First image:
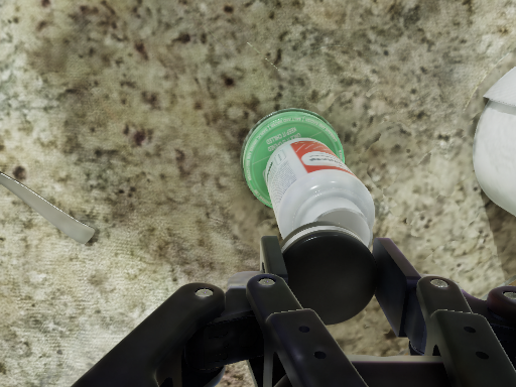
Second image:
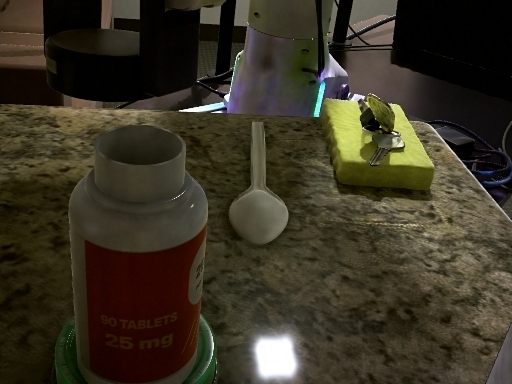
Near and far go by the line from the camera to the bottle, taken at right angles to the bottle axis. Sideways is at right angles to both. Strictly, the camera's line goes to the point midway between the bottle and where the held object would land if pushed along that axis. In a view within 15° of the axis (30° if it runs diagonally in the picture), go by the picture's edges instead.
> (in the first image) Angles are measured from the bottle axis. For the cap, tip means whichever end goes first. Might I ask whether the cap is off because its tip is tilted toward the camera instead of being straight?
No
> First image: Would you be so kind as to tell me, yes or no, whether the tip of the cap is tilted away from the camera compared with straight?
Yes
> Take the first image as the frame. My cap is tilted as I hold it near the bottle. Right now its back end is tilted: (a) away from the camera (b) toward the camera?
b
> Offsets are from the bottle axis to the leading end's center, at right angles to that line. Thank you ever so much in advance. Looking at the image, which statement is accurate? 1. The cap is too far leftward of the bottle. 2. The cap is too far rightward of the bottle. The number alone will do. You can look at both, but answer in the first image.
1
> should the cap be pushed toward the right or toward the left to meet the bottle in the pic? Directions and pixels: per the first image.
toward the right
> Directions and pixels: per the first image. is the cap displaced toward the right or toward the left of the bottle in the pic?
toward the left
